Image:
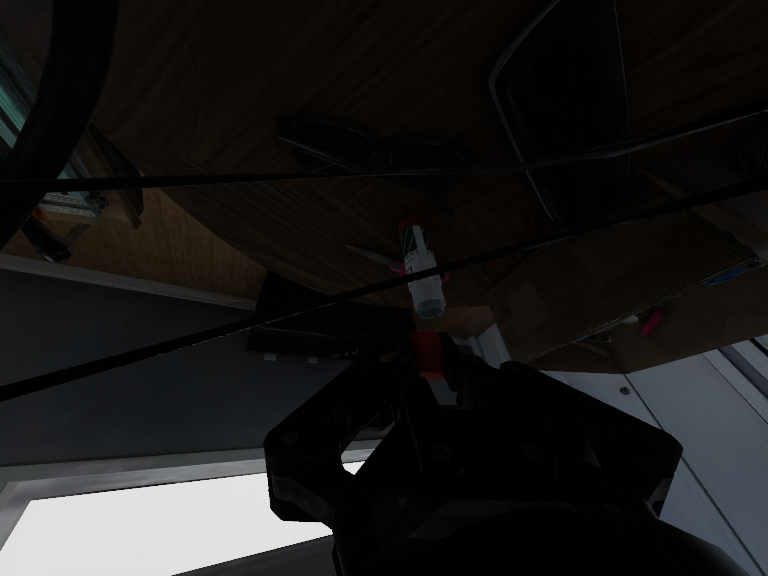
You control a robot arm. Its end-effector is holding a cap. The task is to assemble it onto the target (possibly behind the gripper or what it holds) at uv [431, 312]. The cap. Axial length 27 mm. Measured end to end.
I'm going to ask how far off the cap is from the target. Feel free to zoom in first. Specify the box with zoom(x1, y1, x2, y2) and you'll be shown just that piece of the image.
zoom(350, 270, 470, 390)
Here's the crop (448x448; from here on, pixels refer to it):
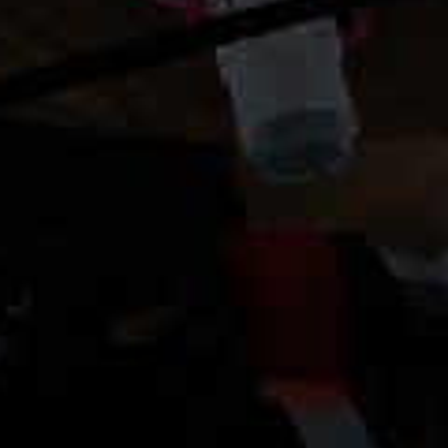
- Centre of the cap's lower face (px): [268, 257]
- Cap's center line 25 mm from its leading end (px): [283, 391]
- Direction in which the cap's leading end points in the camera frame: [0.00, -0.81, 0.59]
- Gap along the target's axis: 18.2 mm
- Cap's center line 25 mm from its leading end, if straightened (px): [293, 390]
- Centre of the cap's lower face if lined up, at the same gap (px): [322, 243]
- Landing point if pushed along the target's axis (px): [253, 174]
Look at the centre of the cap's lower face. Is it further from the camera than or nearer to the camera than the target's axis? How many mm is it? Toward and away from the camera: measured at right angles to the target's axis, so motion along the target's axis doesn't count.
Further, 2.2 mm
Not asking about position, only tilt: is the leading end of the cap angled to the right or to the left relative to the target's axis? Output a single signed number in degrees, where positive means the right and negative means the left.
4.1
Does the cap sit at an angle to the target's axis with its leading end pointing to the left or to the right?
Right
